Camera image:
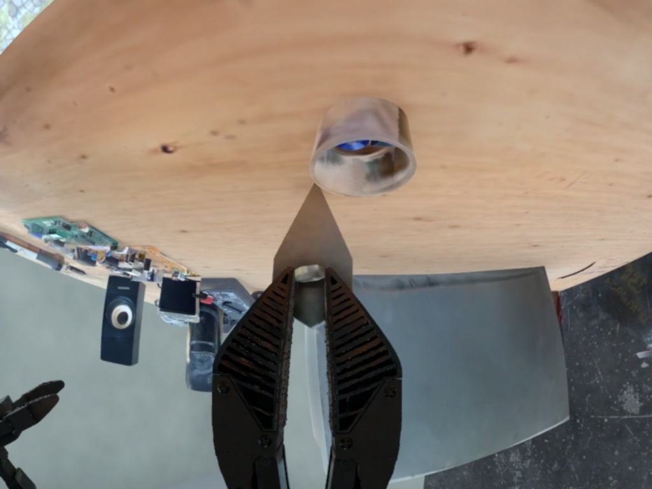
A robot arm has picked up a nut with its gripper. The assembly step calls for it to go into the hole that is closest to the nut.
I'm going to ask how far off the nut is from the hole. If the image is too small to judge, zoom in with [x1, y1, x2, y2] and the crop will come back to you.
[260, 230, 360, 330]
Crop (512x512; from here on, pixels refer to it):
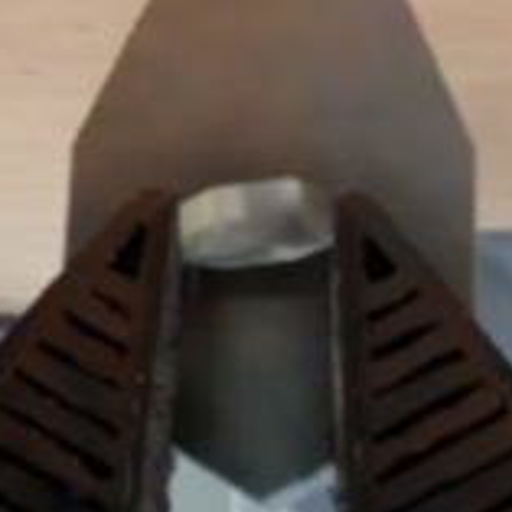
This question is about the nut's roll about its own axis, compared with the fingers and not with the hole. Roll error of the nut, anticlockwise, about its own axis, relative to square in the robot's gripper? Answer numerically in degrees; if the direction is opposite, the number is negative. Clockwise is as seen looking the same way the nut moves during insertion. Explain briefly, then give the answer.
Across its leading end, its midline runs from [211, 242] to [301, 230]
Square in the fingers, that would run from [211, 235] to [302, 237]
So it's rolled about 9° anticlockwise
So: 9
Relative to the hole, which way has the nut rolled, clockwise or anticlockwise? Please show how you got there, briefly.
Across its leading end, its midline runs from [211, 242] to [301, 230]
Matched to the hole, that would run from [211, 235] to [302, 238]
So it's rolled about 9° anticlockwise
So: anticlockwise
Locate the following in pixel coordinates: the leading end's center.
[256, 236]
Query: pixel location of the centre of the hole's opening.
[267, 261]
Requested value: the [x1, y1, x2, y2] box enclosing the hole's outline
[188, 225, 345, 298]
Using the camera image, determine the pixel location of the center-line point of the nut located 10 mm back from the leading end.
[254, 215]
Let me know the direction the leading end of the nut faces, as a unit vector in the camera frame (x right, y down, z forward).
[-0.03, 0.29, 0.96]
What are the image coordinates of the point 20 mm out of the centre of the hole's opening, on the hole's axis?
[248, 208]
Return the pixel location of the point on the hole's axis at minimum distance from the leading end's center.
[259, 240]
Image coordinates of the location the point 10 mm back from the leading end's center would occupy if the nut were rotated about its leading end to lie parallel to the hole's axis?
[246, 208]
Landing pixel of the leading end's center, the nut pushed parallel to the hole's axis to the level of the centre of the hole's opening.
[264, 257]
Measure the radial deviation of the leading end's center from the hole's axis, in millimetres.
0.4 mm
